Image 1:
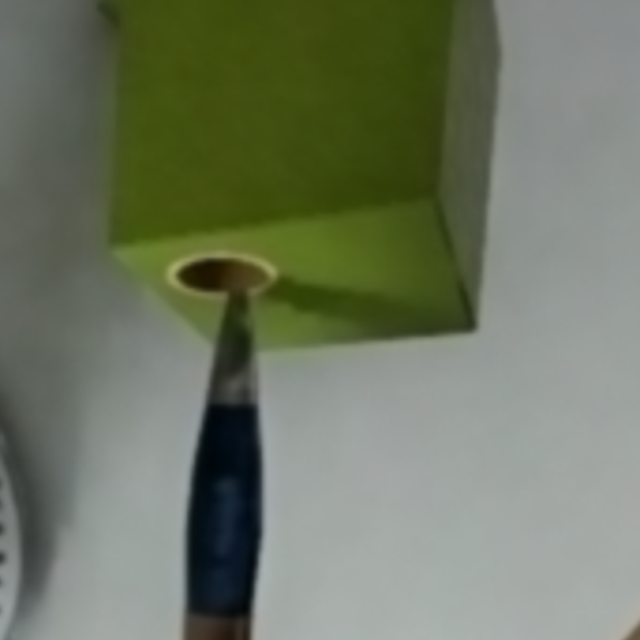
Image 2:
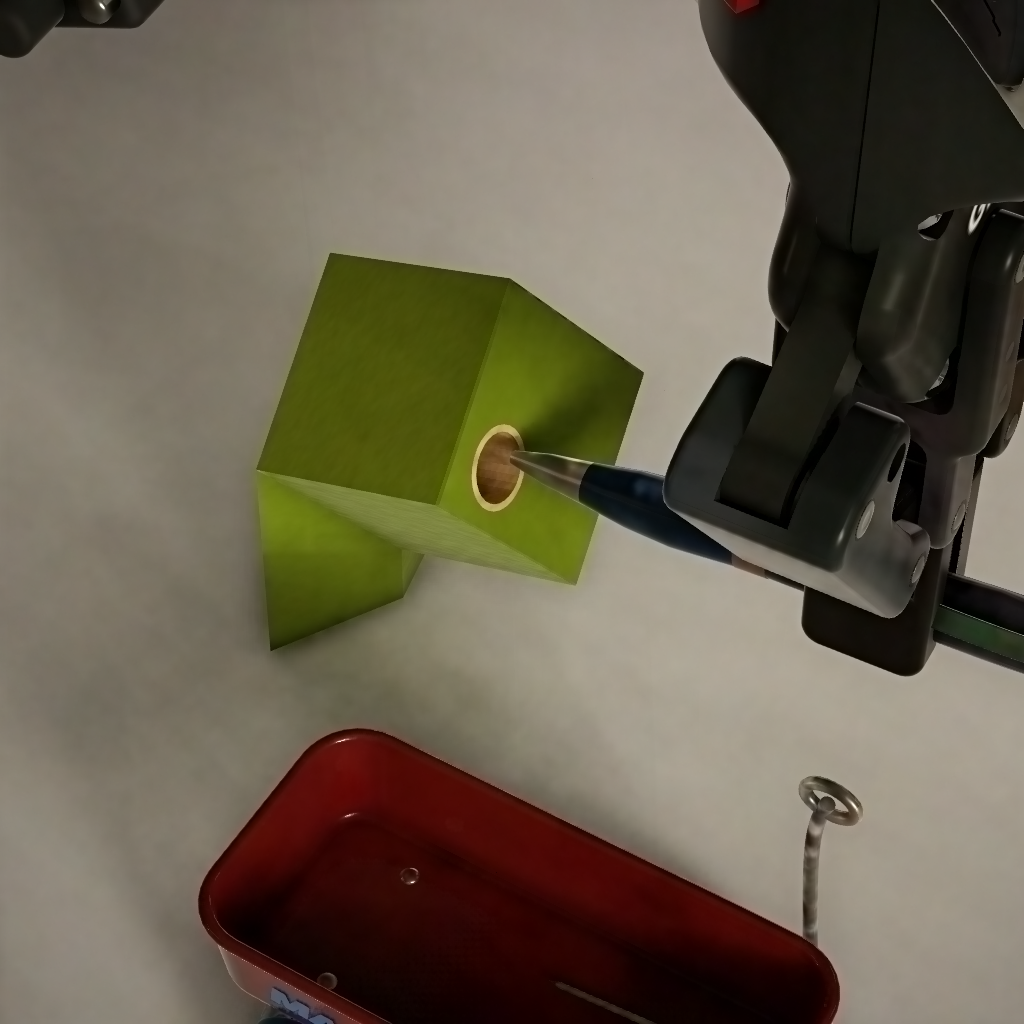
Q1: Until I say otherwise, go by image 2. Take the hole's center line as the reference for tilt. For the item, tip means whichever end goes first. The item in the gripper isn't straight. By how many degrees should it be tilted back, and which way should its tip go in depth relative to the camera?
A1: 13°, tip away from the camera
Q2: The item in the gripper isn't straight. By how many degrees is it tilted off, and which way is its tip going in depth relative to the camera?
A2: 13°, tip toward the camera
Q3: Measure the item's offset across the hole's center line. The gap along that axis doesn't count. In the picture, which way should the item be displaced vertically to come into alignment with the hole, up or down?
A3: Down
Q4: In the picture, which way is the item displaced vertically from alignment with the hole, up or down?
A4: Up
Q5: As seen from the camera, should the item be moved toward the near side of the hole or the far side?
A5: near
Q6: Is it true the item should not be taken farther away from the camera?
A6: Yes
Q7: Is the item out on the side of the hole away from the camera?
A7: Yes
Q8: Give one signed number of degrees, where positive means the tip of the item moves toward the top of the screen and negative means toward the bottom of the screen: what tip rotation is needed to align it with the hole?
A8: -8
